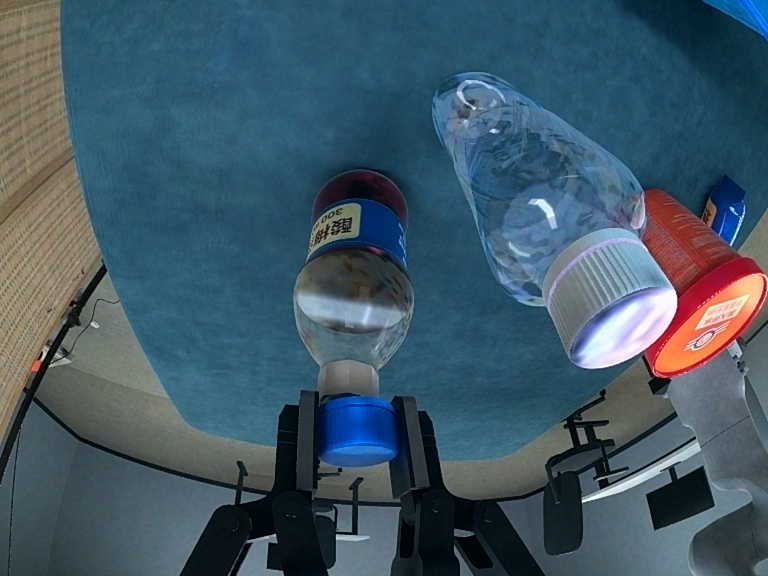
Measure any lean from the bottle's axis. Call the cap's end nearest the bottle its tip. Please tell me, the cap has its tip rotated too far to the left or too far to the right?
Too far to the left.

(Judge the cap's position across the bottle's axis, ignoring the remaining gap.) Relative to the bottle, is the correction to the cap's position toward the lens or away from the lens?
Away from the lens

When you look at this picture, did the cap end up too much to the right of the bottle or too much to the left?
right

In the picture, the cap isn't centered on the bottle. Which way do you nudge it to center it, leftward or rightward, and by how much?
Leftward, 3 mm
